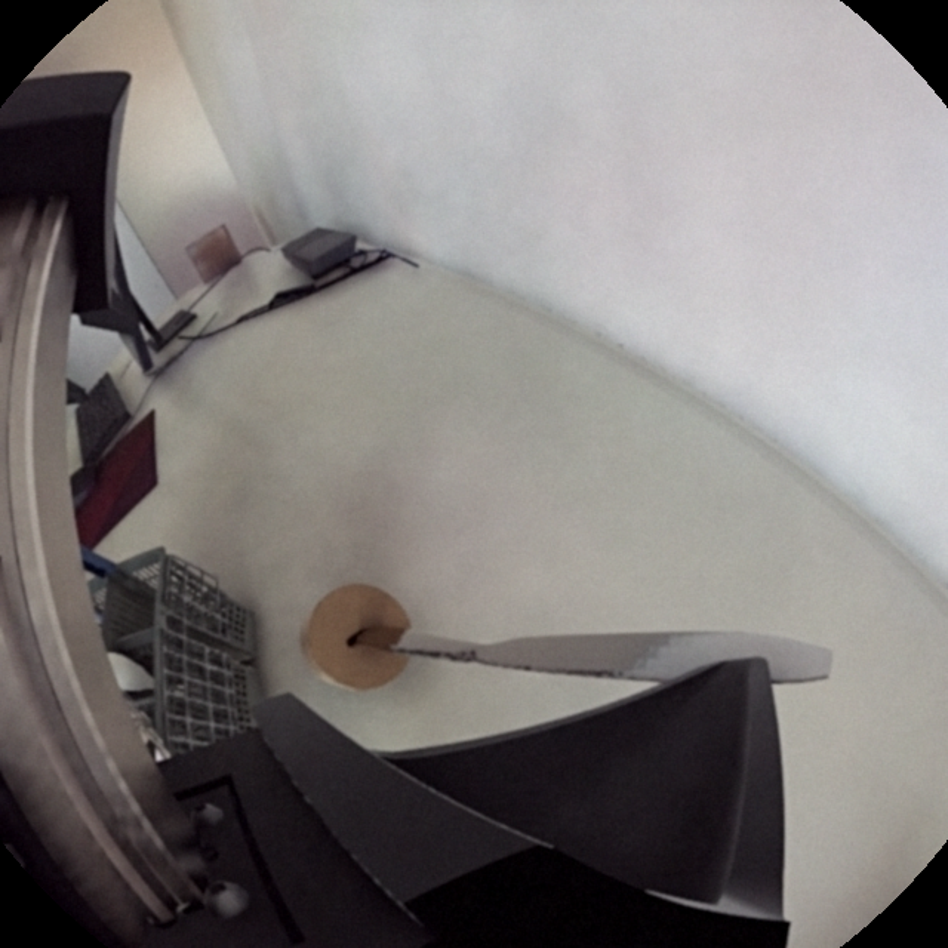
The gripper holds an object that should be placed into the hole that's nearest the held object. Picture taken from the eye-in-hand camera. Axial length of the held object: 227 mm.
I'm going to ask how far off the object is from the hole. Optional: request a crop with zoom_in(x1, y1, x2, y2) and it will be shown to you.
zoom_in(320, 550, 470, 700)
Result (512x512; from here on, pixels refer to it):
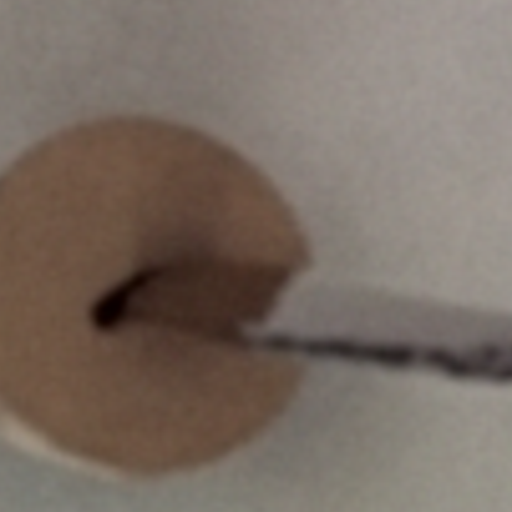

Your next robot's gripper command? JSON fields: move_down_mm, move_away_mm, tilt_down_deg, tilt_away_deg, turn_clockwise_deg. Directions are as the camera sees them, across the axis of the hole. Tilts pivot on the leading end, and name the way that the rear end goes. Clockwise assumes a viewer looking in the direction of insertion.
{"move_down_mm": 0.5, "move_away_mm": -3.1, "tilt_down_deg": -10, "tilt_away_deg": -2, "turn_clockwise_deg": 0}
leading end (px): (163, 286)
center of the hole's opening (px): (146, 294)
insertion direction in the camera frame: [-0.49, 0.43, 0.76]
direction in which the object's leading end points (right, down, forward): [-0.57, 0.27, 0.78]

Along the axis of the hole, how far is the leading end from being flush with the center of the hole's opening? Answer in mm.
Can't tell exactly from this far: roughly 0 to 9 mm. A closer look would settle it.
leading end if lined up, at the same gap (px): (148, 293)
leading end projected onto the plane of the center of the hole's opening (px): (161, 286)
